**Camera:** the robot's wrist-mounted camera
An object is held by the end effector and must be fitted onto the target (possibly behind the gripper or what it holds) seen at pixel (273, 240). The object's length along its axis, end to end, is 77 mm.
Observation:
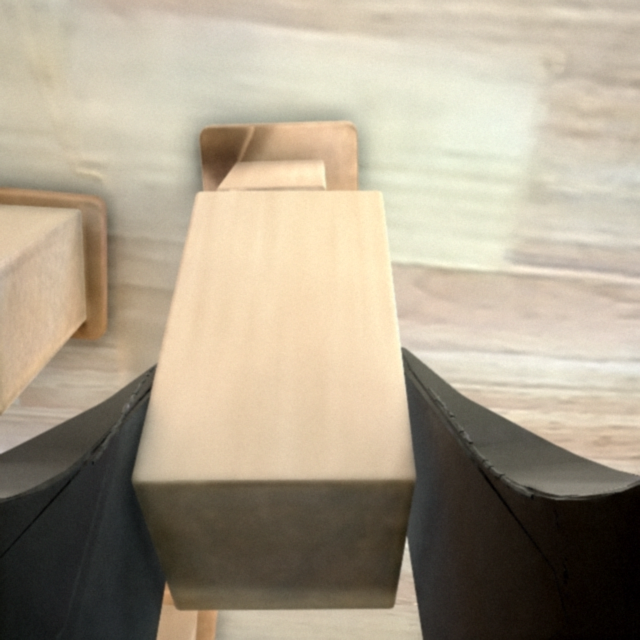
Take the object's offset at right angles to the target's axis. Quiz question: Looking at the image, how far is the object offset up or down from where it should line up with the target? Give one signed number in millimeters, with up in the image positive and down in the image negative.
+2 mm

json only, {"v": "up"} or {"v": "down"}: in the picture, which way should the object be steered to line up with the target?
{"v": "down"}

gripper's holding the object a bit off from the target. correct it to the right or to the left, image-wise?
to the left

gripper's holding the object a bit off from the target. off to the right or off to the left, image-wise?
to the right

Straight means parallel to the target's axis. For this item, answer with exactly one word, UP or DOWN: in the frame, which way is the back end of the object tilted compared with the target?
DOWN
